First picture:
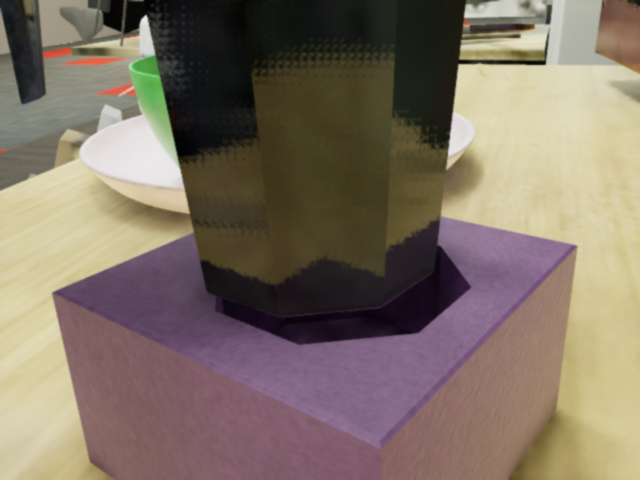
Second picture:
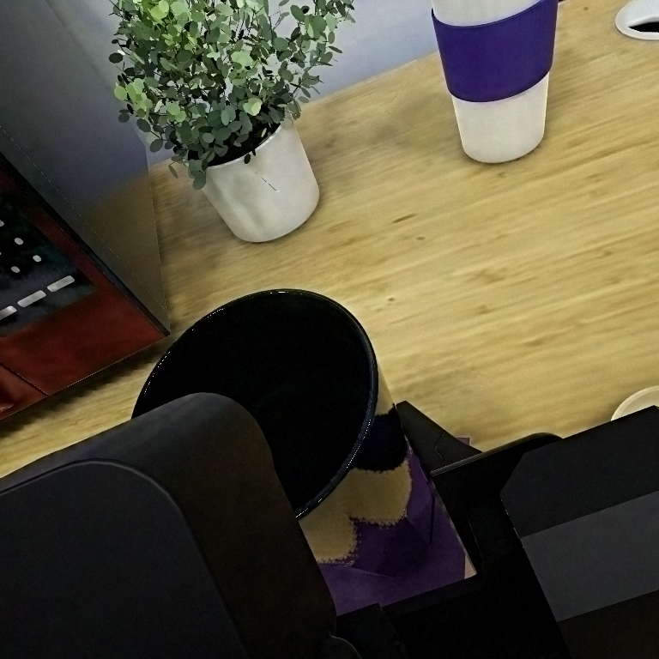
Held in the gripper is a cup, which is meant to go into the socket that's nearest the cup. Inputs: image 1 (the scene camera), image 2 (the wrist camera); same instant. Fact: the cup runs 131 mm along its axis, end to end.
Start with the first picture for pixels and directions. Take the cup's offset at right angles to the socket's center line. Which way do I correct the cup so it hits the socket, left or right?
right
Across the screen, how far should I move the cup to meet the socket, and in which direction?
4.8 mm to the right
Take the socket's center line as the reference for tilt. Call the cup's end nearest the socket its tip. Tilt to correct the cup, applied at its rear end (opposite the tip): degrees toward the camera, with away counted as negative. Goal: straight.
3°
